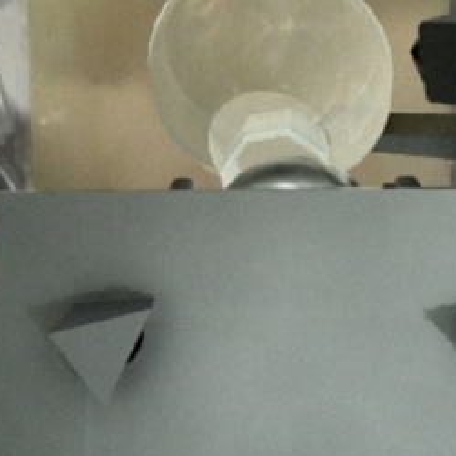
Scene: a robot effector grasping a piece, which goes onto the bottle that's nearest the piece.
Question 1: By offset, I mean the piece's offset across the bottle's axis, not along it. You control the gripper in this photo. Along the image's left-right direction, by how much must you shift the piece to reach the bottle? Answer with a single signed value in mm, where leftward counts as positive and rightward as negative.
+4 mm
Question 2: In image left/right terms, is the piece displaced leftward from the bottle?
No
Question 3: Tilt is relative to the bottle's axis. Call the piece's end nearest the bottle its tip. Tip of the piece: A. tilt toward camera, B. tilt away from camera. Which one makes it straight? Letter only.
B
